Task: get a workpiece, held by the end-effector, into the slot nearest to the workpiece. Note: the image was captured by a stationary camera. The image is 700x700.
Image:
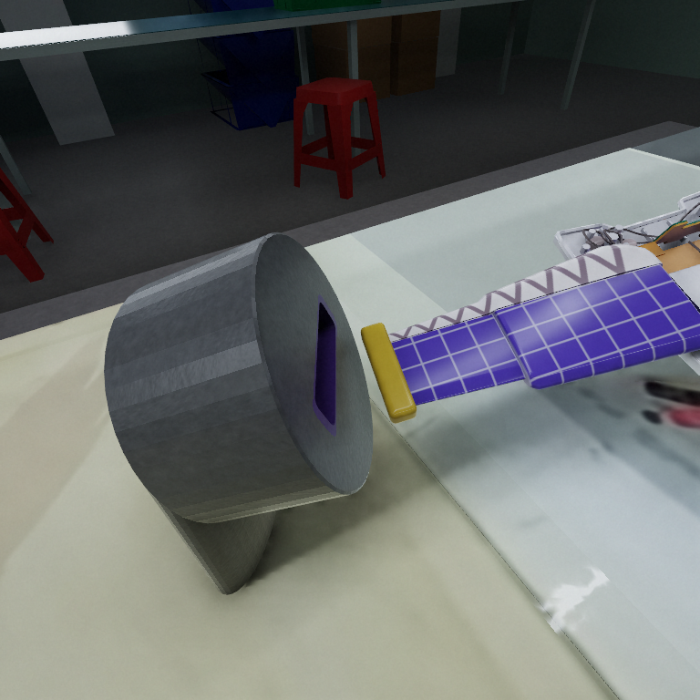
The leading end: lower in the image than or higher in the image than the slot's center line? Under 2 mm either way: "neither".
lower
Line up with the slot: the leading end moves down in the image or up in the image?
up
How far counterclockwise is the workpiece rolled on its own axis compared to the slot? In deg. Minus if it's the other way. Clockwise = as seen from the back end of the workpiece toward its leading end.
15
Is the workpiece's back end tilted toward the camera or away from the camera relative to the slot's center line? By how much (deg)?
away, 18 degrees
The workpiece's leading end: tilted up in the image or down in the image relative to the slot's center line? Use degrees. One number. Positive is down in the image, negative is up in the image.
1
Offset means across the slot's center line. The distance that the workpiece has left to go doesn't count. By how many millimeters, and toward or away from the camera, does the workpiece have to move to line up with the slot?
27 mm toward the camera.
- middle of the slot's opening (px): (326,358)
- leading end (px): (374,374)
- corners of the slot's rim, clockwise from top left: (319,299), (335,325), (335,428), (314,403)
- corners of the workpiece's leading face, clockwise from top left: (358,326), (391,418), (392,426), (360,337)
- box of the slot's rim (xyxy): [314, 299, 335, 428]
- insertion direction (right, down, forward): [-0.92, 0.29, 0.27]
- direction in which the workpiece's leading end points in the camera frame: [-0.95, 0.30, -0.03]
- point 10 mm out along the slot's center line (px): (355,349)
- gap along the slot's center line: 7 mm
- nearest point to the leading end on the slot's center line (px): (347,352)
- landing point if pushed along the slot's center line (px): (356,379)
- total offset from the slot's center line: 29 mm
